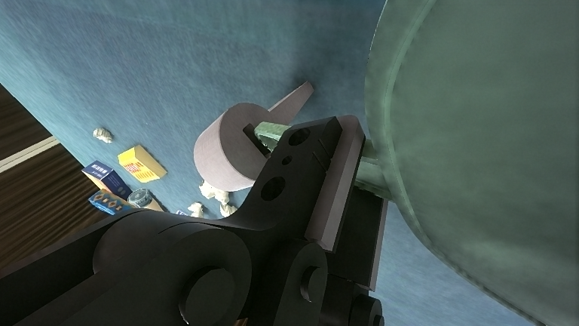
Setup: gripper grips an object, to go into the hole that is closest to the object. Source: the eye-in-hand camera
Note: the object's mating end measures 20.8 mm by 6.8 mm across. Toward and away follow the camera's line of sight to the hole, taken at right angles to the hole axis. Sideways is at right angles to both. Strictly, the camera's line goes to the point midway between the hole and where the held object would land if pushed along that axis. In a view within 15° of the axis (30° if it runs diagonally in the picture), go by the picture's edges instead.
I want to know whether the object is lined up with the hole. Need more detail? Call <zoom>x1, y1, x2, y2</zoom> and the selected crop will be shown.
<zoom>200, 100, 300, 200</zoom>
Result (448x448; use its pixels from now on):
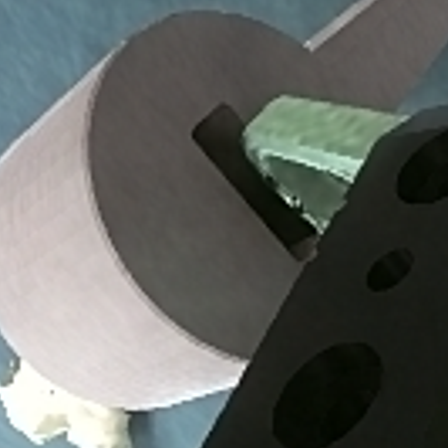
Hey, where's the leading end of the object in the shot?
x=279, y=162
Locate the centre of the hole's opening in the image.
x=262, y=183
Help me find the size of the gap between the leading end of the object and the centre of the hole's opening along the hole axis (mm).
4 mm
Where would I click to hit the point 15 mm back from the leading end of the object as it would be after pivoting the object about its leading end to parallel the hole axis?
x=352, y=121
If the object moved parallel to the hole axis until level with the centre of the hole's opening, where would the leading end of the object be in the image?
x=263, y=172
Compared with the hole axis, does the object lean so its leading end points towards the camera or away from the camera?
Away
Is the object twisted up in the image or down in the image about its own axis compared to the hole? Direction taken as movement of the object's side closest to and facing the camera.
Down
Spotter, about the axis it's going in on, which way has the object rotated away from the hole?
Counterclockwise
